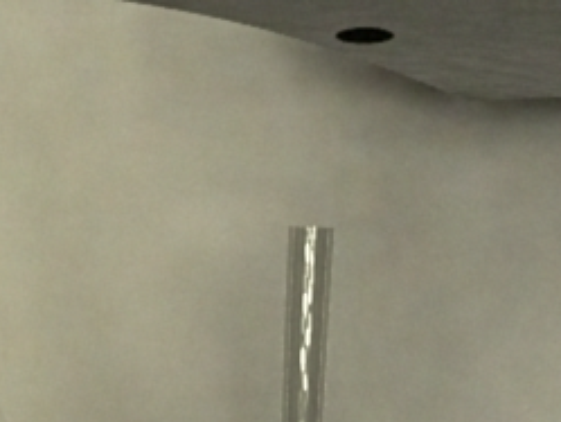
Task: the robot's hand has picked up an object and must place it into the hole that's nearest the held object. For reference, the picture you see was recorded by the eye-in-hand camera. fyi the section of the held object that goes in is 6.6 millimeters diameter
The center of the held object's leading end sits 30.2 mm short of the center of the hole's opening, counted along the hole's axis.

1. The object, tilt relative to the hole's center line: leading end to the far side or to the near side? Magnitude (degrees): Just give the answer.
Near side, 3°

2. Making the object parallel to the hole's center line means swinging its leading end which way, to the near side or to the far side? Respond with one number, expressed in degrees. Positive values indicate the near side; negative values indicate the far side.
-3

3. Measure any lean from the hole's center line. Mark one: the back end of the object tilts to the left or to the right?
left

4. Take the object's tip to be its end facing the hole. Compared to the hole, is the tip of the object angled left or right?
Right.

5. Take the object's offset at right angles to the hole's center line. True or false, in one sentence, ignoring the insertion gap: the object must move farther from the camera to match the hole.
True, it must move farther from the camera.

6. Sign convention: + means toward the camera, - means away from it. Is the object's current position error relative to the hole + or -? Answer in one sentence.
The error is +.
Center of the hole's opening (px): x=364, y=35
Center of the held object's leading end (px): x=311, y=227
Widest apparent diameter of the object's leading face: 47 px
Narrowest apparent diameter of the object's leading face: 1 px
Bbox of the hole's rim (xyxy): [334, 26, 394, 44]
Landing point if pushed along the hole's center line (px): x=306, y=33
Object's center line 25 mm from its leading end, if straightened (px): x=317, y=394
